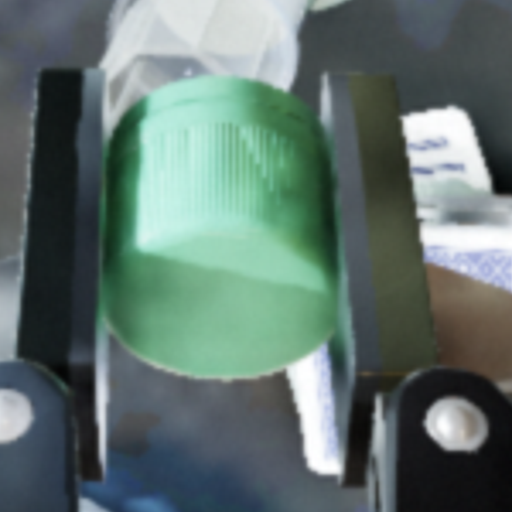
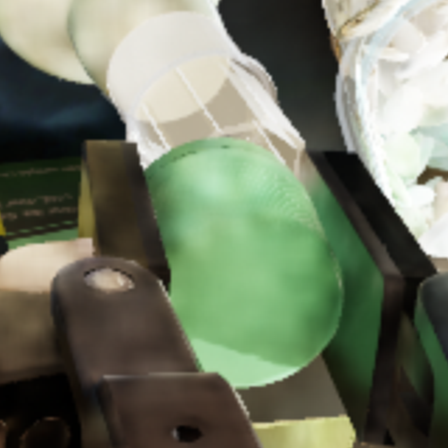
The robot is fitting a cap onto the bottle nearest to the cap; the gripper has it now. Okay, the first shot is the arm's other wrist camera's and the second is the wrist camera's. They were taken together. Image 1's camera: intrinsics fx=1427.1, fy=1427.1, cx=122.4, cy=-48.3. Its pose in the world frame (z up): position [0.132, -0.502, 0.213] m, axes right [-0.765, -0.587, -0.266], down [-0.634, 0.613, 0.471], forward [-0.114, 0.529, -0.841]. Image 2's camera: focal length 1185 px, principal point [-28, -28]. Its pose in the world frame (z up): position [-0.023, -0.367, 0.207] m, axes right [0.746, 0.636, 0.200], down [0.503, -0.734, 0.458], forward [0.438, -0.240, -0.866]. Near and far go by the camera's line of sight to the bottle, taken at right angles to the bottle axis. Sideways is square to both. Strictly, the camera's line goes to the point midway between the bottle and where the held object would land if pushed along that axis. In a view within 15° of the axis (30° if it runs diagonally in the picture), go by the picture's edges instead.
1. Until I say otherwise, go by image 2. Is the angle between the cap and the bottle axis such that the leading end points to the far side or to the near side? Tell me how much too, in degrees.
15° to the far side

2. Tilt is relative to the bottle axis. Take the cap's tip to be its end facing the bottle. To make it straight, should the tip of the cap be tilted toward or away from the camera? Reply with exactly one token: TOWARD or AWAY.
TOWARD

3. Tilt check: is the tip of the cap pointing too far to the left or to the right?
right

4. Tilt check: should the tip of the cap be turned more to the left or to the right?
left
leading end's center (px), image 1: [218, 156]
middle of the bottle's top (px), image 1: [173, 115]
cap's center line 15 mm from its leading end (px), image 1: [221, 262]
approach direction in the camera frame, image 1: [0.27, -0.47, 0.84]
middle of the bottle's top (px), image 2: [241, 177]
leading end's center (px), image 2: [214, 218]
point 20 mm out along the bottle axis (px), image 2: [302, 271]
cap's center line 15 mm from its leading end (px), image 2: [234, 278]
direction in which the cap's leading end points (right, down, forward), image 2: [0.03, -0.31, 0.95]
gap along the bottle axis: 7.2 mm
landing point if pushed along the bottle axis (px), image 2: [195, 186]
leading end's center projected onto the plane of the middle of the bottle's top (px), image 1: [231, 119]
